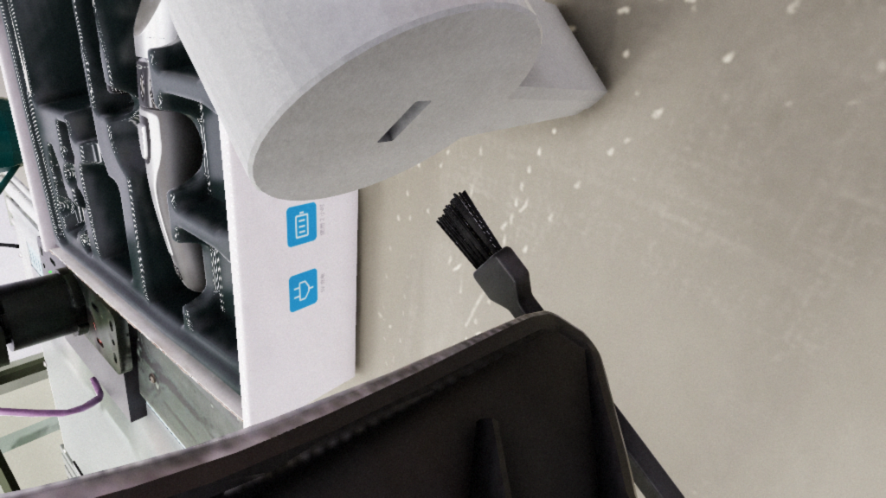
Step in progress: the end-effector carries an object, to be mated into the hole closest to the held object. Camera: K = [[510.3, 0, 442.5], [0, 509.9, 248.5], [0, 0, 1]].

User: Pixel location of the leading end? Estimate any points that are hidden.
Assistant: [447, 203]
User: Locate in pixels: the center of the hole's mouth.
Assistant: [403, 122]
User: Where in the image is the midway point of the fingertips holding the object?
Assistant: [510, 322]
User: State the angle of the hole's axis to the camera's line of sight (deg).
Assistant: 69
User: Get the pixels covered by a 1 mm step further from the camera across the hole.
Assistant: 2.0
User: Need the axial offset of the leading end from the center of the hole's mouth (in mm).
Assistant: 17
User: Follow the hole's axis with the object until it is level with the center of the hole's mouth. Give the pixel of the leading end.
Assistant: [405, 127]
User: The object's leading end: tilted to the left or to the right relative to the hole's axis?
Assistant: Left
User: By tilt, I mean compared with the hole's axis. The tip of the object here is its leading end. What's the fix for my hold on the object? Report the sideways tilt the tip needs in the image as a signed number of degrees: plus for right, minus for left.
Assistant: 8°
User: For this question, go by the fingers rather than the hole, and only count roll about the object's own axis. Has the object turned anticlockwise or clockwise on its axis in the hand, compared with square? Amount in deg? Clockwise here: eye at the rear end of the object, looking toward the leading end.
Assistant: 26° anticlockwise
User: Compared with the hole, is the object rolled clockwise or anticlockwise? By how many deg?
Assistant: 23° anticlockwise
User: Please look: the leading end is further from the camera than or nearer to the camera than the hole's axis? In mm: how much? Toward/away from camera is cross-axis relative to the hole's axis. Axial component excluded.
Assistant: 3 mm further
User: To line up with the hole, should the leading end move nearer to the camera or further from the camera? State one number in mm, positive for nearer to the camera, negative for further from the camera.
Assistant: +3
